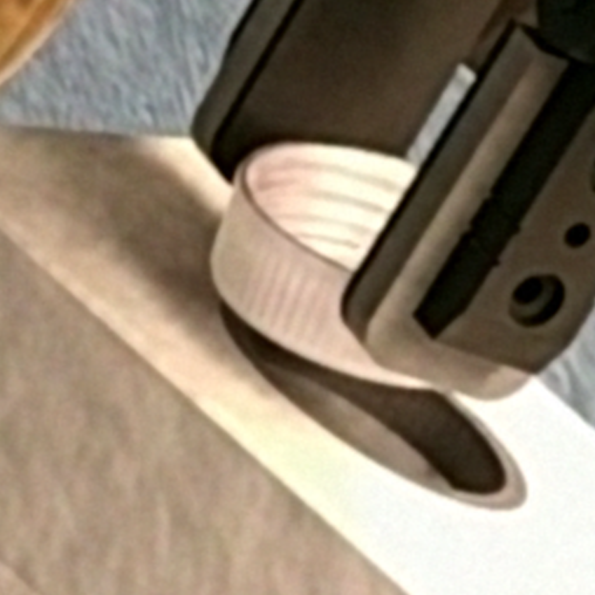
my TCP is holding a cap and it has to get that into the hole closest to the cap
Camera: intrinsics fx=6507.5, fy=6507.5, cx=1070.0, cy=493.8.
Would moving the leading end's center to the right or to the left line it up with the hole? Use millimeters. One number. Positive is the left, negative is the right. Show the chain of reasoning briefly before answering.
Leading end at [353, 313], hole at [375, 399]
Gap along the axis ≈ 6.6 mm
Pushed straight in, it lands at [319, 363]
Its miss has a component of 66.3 px to the left
Scale that way ≈ 9.56 px/mm
Offset = 66.3 / 9.56 = 6.9 mm
So: -6.9

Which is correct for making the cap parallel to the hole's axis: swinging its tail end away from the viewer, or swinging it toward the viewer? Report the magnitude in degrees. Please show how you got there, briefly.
If it were straight, the cap would be seen about 74° from end-on
It's seen about 66° from end-on
Its tail end leans 74 - 66 = 8° toward the viewer, so its leading end points away from the viewer
So: Away, 8°

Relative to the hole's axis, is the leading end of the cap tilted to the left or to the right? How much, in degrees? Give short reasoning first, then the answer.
Leading end at [353, 313]
10 mm back along its center line: [383, 231]
If it were straight, that would be at [405, 237]
The difference has a component of 21.2 px to the left
At about 9.65 px/mm, that's 21.2 / 9.65 = 2.2 mm
Its tail end leans asin(2.2 / 10) = 13° that way, so its leading end points to the right
So: Right, 13°
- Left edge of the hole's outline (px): [244, 311]
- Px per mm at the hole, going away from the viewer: 2.8
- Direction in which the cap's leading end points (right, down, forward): [-0.36, 0.85, 0.39]
